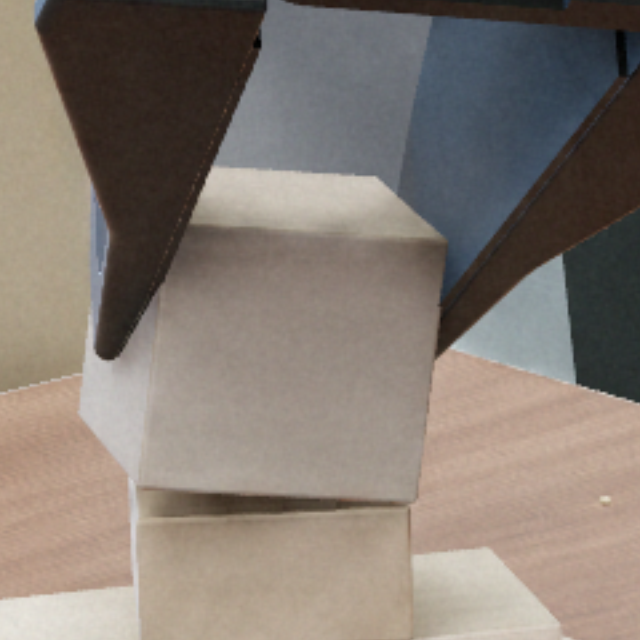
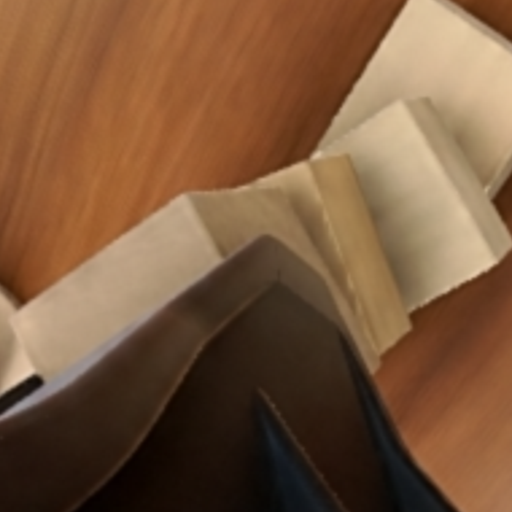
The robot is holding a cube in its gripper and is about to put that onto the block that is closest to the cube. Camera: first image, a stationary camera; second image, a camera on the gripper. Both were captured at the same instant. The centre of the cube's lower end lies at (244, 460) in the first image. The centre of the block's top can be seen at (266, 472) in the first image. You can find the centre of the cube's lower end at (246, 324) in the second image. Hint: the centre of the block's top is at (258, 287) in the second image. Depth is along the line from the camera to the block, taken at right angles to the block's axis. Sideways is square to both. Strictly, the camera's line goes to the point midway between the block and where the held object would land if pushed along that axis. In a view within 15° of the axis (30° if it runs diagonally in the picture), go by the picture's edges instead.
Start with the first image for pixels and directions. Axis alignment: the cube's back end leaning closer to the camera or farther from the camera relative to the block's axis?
Farther
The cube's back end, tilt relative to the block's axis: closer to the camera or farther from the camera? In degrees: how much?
2.1° farther
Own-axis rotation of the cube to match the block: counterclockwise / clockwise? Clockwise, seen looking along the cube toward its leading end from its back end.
Clockwise
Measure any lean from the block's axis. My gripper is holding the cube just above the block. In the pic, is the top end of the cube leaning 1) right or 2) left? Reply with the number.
1
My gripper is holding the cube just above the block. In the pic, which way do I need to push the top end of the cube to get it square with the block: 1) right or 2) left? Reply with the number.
2
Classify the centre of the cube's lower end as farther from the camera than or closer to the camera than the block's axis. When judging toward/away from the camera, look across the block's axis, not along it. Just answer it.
Closer
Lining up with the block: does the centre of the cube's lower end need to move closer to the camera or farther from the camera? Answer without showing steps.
Farther
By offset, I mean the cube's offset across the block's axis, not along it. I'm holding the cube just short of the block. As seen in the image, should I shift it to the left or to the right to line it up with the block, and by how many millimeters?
To the right, 2 mm
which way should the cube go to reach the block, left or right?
right
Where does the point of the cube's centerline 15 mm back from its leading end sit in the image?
(262, 322)
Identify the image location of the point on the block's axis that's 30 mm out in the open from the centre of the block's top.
(255, 197)
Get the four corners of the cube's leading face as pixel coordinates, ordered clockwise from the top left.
(75, 416), (347, 431), (419, 505), (137, 490)
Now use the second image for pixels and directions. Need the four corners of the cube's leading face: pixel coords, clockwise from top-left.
(123, 286), (279, 184), (384, 363), (216, 450)
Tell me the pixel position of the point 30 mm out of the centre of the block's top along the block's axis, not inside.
(127, 346)
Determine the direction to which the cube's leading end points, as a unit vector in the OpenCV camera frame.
[0.30, -0.04, 0.95]
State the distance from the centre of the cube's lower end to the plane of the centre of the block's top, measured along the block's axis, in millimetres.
3
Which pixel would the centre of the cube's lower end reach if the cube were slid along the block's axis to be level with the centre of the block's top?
(255, 319)
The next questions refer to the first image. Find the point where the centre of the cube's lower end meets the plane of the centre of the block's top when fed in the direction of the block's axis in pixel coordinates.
(245, 485)
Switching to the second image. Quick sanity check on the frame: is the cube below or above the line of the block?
Below
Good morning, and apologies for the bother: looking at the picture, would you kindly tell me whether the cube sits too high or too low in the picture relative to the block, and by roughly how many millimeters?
Too low, by 4 mm
